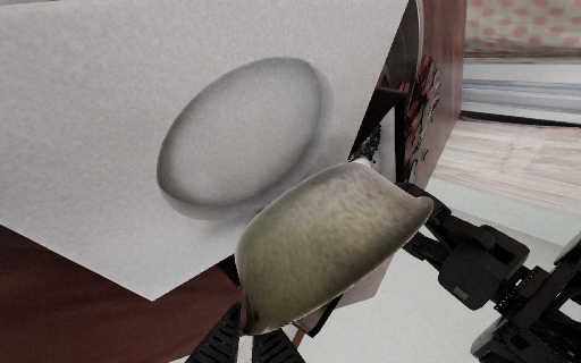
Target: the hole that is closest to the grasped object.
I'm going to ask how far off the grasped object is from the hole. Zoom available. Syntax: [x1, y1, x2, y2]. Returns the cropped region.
[20, 0, 380, 360]
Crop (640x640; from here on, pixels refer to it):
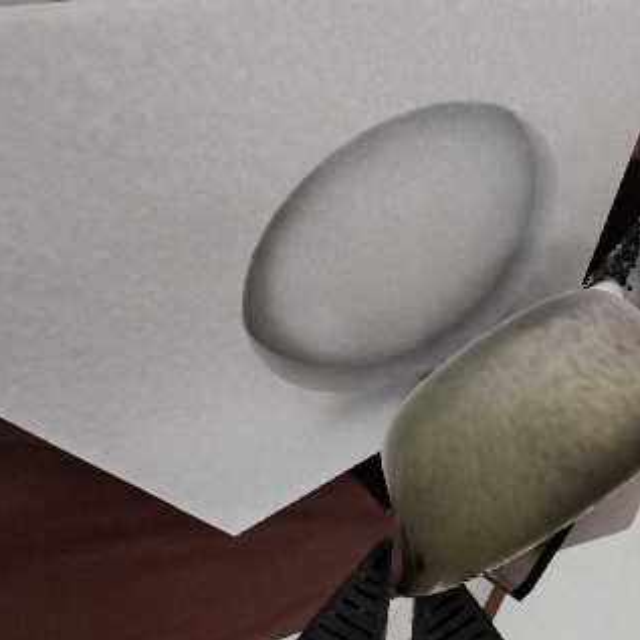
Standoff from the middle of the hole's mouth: 9 mm
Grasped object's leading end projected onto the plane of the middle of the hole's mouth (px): [465, 327]
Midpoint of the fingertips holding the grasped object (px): [404, 541]

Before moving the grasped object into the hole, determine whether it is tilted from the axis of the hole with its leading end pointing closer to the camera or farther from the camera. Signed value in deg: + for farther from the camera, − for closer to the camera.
-18

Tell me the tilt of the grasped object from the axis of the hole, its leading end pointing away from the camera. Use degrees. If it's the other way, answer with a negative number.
-18

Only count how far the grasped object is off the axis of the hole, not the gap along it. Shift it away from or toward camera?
Toward

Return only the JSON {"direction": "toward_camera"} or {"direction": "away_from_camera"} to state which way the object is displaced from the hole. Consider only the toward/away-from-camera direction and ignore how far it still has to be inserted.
{"direction": "away_from_camera"}
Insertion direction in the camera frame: [-0.57, -0.67, 0.47]
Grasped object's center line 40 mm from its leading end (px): [556, 456]
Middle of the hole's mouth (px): [429, 278]
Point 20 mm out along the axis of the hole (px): [473, 331]
